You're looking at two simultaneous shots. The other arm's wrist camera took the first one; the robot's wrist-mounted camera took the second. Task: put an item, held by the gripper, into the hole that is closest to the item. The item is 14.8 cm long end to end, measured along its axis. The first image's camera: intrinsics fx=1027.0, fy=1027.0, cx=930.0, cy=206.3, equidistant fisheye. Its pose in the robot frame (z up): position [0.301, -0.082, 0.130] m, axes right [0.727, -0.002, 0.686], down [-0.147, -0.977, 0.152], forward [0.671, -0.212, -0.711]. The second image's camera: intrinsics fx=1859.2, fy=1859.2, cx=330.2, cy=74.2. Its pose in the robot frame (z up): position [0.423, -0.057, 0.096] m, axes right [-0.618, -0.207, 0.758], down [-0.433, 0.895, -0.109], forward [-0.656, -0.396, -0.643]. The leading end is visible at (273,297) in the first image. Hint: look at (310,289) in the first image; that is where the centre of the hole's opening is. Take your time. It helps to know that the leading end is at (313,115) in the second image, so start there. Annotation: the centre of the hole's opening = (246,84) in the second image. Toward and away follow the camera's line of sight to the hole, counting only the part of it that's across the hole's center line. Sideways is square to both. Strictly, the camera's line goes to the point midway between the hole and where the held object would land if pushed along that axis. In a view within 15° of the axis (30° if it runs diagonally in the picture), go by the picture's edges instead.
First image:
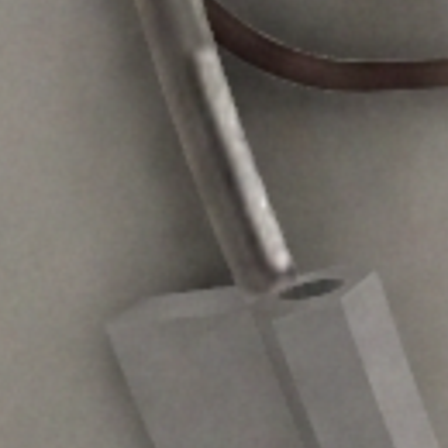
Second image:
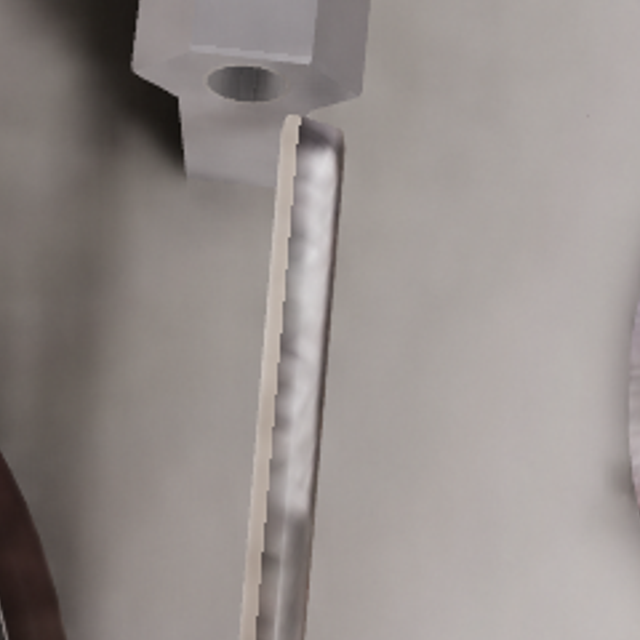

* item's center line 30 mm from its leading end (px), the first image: (194,87)
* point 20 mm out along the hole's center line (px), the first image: (268,152)
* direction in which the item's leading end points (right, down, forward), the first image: [0.21, 0.92, 0.34]
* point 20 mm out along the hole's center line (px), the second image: (222,311)
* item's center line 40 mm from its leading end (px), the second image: (274,581)
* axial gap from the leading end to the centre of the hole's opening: 1.6 mm
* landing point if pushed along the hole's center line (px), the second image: (315,97)
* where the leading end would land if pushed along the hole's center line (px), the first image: (277,309)
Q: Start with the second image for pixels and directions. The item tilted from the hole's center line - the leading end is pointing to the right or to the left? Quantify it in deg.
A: left, 1°
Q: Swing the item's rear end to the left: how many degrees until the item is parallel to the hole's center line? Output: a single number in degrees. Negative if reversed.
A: 1
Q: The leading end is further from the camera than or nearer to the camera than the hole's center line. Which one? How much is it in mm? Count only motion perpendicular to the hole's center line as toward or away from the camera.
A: further, 2.0 mm
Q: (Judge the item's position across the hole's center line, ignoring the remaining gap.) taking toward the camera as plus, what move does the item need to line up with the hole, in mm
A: +2.0 mm
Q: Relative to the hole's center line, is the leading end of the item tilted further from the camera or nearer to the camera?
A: nearer
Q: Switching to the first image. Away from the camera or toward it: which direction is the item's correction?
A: Away from the camera.
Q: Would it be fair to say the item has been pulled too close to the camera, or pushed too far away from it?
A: pulled
